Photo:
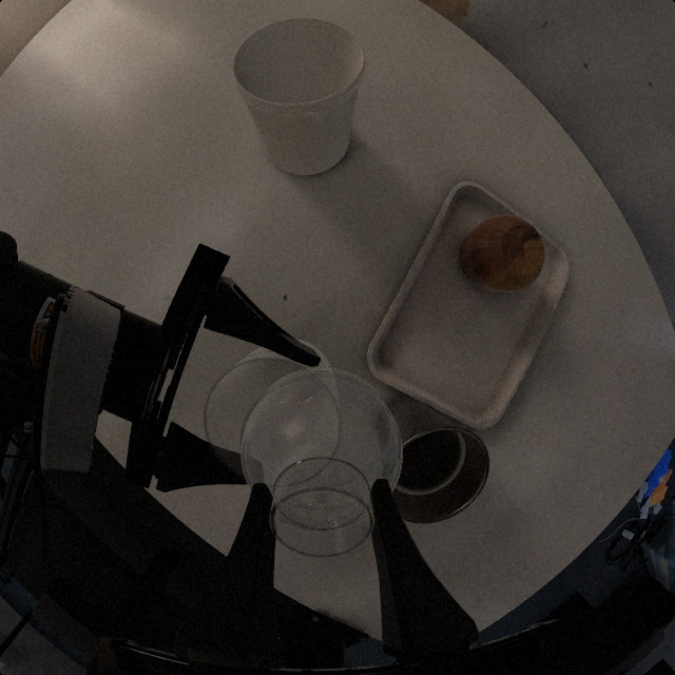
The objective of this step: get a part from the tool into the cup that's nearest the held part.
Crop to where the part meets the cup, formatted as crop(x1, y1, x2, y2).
crop(120, 250, 500, 630)
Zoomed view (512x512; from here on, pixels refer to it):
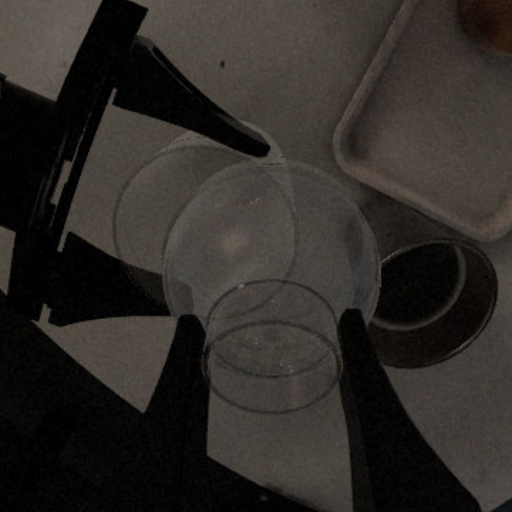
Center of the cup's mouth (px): [202, 239]
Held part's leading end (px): [272, 246]
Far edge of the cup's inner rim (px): [188, 314]
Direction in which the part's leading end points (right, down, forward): [-0.04, -0.21, 0.98]
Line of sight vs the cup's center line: 24.4°
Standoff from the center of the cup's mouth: 6.7 mm
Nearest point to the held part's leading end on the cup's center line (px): [200, 245]
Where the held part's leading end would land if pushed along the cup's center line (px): [272, 240]
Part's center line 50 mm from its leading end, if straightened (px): [270, 305]

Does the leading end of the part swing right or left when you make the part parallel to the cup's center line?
Right

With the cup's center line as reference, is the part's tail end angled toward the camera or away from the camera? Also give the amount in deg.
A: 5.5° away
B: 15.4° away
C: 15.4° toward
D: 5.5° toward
A

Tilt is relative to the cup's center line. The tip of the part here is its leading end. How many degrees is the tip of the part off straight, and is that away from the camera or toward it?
5.5°, toward the camera

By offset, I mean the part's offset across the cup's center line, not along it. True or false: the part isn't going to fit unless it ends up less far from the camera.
False

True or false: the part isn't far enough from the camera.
True

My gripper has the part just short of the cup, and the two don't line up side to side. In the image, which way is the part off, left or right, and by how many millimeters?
Right, 30.1 mm
